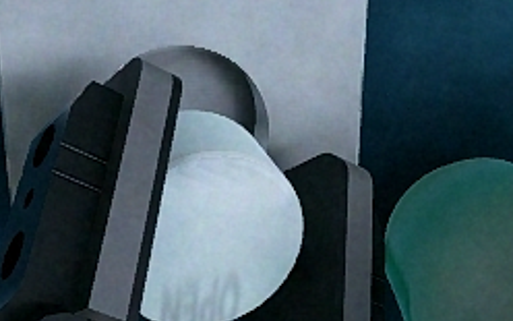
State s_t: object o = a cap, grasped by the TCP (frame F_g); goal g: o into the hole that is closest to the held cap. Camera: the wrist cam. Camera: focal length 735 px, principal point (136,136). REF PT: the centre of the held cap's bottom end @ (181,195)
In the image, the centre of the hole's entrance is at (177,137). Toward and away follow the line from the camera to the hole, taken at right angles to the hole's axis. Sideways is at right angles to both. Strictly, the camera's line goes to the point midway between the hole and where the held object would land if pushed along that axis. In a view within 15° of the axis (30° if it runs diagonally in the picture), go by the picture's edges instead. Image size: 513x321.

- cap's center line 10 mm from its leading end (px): (197,225)
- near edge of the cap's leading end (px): (150,118)
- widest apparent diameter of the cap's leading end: 183 px
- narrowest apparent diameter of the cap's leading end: 156 px
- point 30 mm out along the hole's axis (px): (206,203)
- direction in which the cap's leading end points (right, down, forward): [-0.20, -0.39, 0.90]
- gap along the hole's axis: 12.2 mm
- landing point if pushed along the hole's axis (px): (171,169)
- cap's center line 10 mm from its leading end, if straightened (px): (190,220)
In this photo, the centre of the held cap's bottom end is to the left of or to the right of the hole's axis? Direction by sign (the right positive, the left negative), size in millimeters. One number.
-3.1
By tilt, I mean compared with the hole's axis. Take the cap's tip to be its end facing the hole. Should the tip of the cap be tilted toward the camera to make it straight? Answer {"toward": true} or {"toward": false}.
{"toward": false}
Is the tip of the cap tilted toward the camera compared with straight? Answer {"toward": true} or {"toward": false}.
{"toward": true}
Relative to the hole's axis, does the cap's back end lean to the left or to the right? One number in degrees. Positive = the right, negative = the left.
4
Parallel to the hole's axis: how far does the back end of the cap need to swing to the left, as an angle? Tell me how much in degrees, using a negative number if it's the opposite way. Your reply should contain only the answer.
4
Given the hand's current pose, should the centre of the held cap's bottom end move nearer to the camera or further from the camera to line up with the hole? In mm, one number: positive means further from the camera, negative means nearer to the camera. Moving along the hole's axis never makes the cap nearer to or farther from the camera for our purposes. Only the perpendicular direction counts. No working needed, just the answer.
-5.3
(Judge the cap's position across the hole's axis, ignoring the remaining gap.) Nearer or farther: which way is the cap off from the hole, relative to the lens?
Farther
